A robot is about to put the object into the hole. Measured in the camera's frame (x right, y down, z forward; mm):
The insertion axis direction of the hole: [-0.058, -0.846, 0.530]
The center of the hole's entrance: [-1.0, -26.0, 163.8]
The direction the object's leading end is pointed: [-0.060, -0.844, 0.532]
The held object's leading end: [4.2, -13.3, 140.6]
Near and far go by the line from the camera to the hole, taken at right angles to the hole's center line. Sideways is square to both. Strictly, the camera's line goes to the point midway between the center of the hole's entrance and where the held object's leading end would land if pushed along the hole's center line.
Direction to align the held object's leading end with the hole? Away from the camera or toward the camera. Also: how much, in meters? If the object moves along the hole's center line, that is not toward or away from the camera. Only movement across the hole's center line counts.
away, 0.0127 m

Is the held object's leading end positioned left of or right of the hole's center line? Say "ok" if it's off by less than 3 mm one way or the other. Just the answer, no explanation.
right

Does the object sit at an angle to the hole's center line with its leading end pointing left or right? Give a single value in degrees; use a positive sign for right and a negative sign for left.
0
